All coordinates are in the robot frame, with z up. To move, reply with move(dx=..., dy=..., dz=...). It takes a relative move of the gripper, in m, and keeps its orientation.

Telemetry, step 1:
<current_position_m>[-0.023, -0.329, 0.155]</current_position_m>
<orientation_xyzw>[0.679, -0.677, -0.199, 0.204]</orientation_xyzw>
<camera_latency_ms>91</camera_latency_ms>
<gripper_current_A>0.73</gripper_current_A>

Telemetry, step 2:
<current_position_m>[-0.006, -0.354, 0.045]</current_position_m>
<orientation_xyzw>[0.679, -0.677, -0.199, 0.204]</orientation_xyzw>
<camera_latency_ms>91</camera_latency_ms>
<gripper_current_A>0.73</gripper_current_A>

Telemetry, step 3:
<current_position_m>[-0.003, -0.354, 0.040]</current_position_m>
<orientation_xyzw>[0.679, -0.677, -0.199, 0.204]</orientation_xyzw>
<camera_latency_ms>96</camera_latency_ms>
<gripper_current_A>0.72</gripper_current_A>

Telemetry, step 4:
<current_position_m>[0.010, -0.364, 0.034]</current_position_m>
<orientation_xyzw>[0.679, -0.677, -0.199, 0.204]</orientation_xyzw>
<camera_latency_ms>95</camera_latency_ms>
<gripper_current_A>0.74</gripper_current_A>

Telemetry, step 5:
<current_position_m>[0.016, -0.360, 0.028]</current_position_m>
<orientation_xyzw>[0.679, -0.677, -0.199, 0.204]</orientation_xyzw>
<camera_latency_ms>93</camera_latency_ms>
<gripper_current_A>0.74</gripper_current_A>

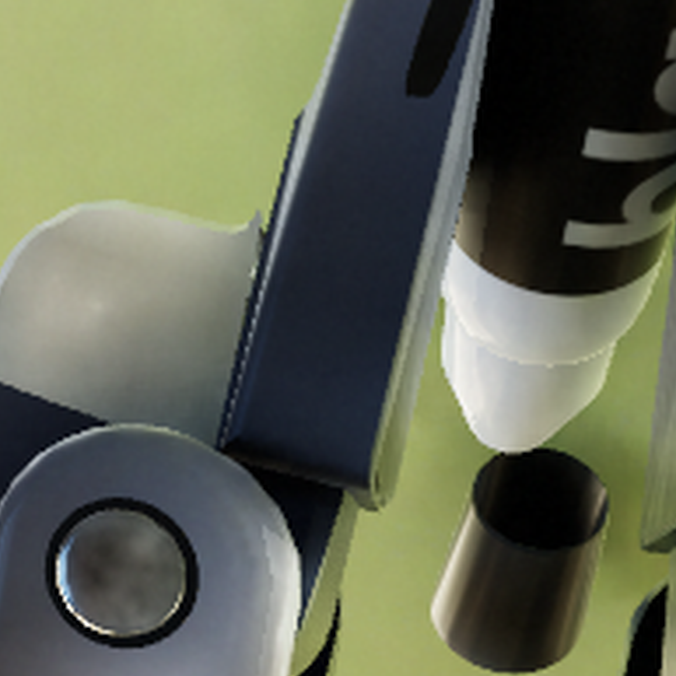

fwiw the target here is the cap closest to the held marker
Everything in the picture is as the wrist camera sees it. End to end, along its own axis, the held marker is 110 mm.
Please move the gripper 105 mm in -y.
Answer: move(dx=0.000, dy=-0.105, dz=0.000)

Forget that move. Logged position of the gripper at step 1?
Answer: [-0.023, -0.329, 0.155]
